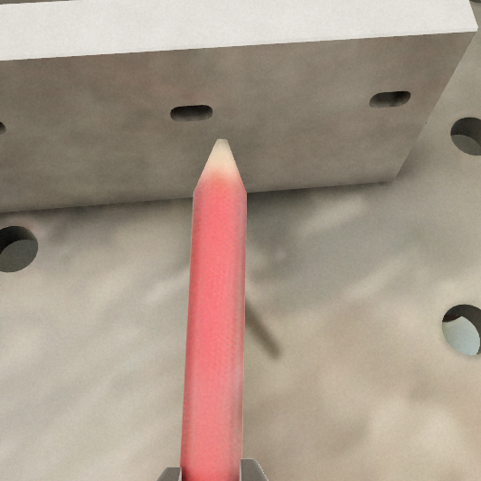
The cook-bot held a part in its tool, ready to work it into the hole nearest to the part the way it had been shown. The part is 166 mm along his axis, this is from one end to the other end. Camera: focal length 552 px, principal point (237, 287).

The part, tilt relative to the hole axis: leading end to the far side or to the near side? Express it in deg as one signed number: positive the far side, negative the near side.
-2

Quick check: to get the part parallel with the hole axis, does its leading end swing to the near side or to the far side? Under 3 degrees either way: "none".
none

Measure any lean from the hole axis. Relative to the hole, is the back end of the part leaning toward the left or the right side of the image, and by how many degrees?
Toward the left side, 8 degrees

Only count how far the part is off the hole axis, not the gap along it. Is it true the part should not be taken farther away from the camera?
Yes
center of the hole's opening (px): (191, 113)
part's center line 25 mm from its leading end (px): (218, 232)
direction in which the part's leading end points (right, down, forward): [0.02, -0.95, 0.31]
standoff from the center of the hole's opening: 8 mm
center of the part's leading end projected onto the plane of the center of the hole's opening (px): (218, 112)
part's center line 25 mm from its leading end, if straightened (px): (232, 230)
